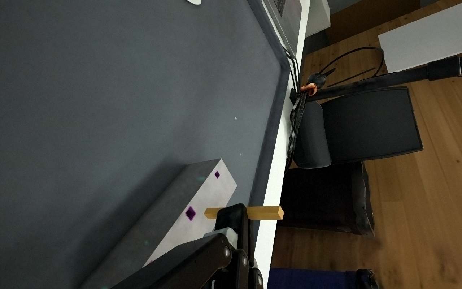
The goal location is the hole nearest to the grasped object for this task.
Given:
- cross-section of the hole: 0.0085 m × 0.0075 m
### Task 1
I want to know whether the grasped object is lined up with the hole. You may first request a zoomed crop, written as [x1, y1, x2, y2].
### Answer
[130, 160, 230, 260]
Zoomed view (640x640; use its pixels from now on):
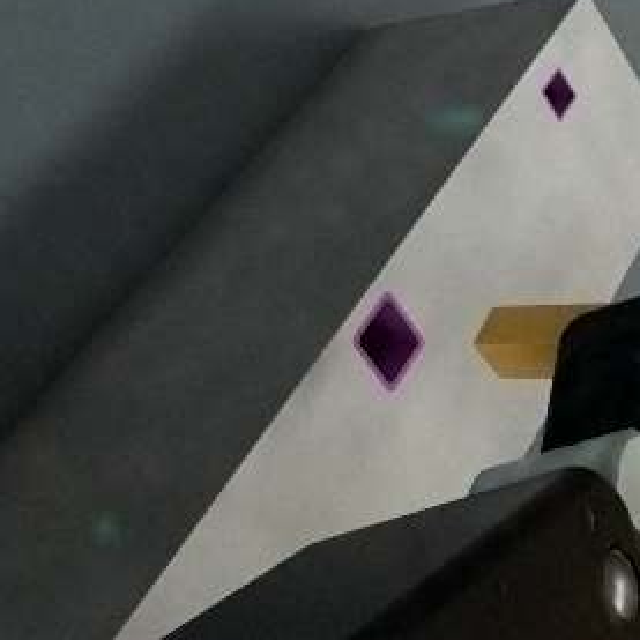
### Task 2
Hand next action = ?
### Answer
Turn the grasped object 4.6 degrees clockwise, as seen from its back end. Then push it straight in.
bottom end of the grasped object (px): (497, 342)
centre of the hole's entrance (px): (389, 341)
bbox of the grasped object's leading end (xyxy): [472, 304, 522, 380]
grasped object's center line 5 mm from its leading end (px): (528, 342)
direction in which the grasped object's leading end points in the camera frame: [-0.80, 0.18, 0.57]
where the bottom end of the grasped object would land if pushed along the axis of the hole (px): (388, 342)
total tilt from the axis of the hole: 0.6 degrees
